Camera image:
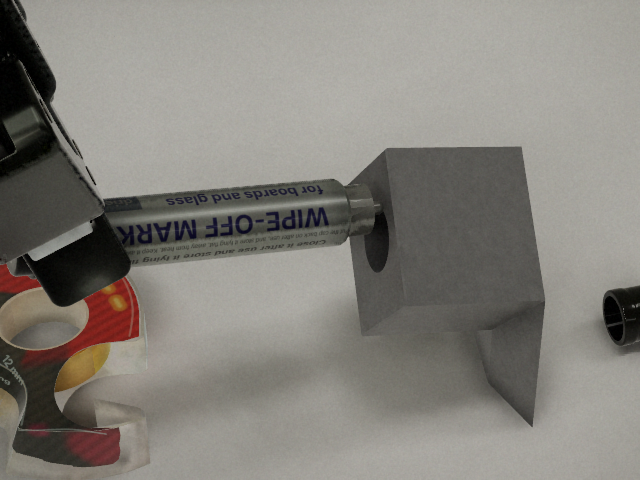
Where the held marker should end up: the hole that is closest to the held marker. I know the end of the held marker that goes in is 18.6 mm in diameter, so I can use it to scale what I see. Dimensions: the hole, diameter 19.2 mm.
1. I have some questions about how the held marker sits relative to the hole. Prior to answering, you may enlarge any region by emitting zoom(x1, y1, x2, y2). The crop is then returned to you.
zoom(130, 70, 470, 410)
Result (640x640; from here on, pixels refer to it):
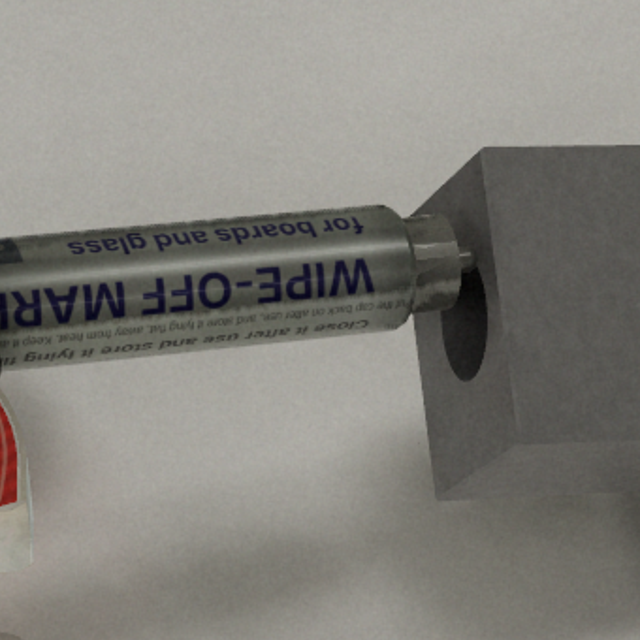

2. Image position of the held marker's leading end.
(476, 257)

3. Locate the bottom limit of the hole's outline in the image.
(465, 381)

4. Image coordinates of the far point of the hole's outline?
(441, 317)

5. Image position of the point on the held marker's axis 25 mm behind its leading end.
(320, 272)

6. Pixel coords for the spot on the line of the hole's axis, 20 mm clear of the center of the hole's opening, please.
(337, 321)

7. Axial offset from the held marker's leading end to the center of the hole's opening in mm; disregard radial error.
1.5 mm

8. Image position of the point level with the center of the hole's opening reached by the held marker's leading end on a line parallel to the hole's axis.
(485, 257)

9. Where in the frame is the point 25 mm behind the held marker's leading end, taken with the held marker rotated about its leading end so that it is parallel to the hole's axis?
(314, 261)

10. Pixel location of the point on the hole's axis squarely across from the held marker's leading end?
(454, 317)

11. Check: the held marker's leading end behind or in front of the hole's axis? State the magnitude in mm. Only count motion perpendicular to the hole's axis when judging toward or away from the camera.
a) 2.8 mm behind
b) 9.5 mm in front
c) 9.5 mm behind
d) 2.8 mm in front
b

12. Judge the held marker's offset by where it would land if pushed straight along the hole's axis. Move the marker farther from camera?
Yes

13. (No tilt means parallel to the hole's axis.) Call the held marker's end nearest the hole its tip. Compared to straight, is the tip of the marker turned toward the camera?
No

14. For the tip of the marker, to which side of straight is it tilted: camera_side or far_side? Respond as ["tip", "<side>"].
["tip", "far_side"]
